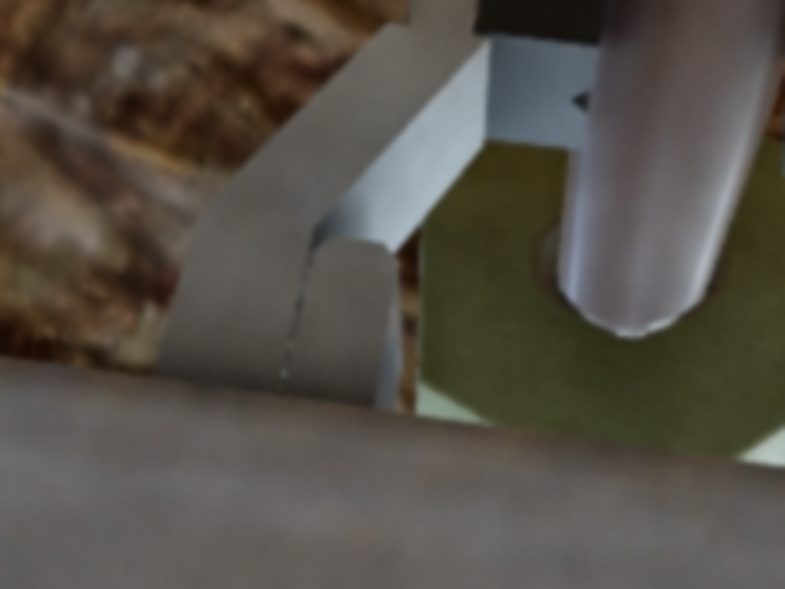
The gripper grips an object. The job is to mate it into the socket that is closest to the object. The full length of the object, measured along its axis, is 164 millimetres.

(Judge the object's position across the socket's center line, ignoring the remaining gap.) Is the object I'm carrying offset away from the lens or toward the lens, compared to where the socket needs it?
It's offset toward the lens.
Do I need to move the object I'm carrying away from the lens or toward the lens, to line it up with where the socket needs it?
I need to move it away from the lens.
